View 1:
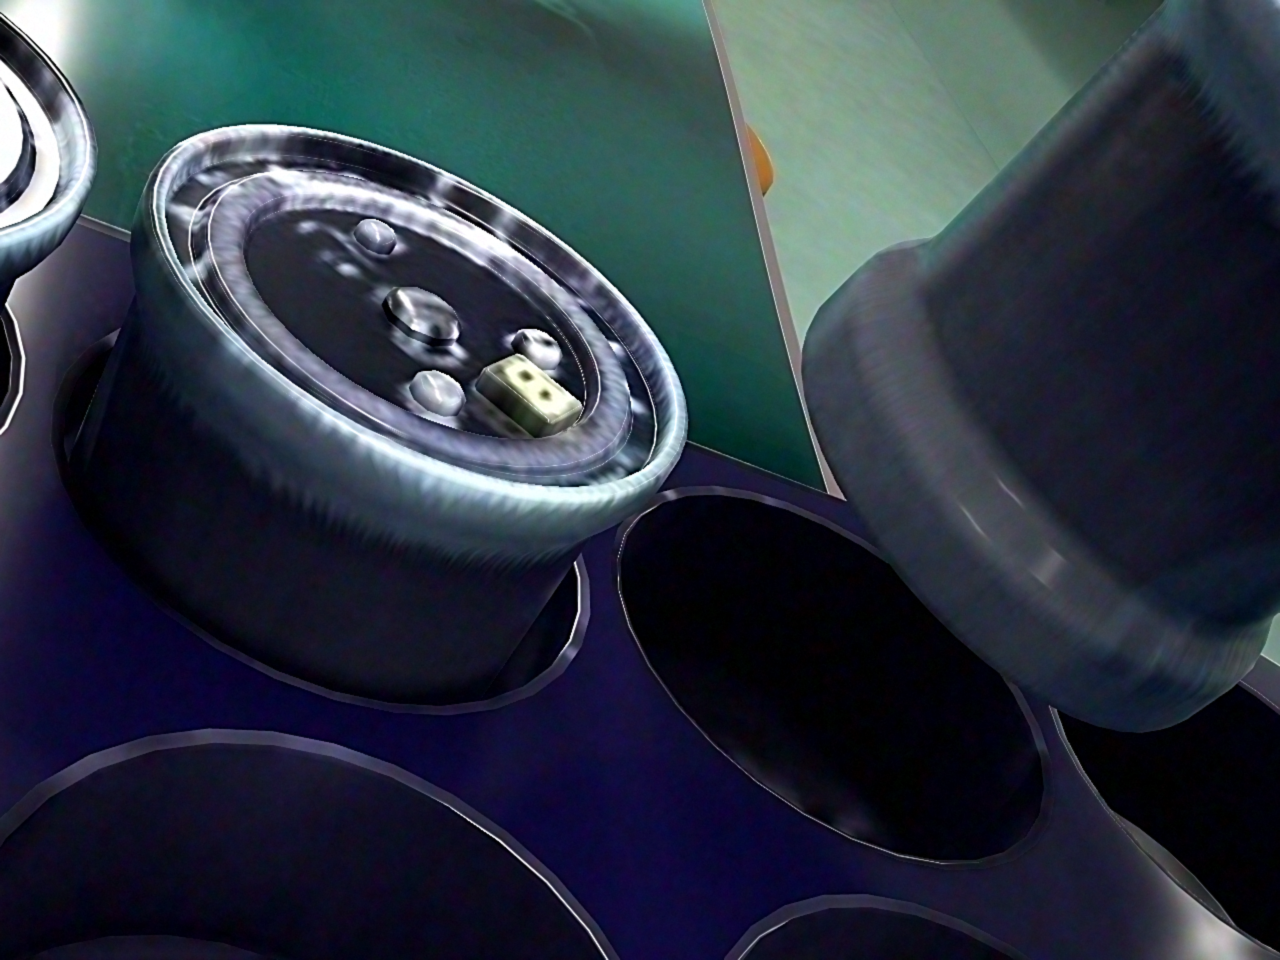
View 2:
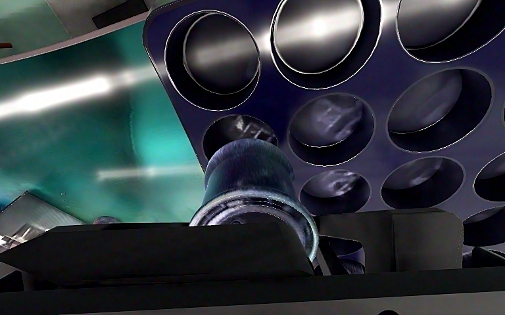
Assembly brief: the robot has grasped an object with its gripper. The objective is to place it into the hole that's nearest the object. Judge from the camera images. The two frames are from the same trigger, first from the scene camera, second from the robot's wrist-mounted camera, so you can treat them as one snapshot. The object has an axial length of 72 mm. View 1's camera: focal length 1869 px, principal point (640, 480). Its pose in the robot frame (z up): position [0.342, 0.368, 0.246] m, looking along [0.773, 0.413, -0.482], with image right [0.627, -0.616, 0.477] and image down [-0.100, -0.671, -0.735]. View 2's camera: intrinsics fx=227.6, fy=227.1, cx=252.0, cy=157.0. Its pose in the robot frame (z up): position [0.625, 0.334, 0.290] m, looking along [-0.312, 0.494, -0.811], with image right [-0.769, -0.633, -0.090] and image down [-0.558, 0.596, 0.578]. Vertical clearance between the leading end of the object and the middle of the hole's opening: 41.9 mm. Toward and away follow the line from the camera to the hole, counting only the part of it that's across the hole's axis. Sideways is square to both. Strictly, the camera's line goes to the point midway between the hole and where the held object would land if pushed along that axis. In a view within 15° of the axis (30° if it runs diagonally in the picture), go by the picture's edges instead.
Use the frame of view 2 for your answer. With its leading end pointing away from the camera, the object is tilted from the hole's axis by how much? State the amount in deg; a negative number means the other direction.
10

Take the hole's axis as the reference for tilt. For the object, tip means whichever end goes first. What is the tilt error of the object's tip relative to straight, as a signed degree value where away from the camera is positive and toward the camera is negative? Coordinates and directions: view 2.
+10°

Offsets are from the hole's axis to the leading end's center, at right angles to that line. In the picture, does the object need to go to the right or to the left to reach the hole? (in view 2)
It needs to go to the left.

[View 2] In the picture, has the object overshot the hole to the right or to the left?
It has overshot to the right.

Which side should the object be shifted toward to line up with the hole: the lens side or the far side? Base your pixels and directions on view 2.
the far side

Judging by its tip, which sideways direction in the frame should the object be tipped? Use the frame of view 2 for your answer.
Right

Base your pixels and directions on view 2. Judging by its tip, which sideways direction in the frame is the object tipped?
Left
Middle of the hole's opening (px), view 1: (835, 663)
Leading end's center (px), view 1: (1006, 502)
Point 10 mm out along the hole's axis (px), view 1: (871, 615)
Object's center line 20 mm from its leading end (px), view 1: (1118, 409)
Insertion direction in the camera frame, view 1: [-0.48, 0.73, 0.48]
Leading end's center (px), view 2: (249, 177)
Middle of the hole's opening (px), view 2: (240, 149)
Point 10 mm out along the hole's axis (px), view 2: (238, 155)
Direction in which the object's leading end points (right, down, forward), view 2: [-0.03, -0.45, 0.89]
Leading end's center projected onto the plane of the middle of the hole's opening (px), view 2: (253, 149)
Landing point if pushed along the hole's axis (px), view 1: (836, 719)

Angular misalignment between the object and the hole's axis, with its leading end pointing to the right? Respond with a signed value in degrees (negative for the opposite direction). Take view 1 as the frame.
-11

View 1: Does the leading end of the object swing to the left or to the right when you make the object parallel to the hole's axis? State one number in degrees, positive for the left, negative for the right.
-11
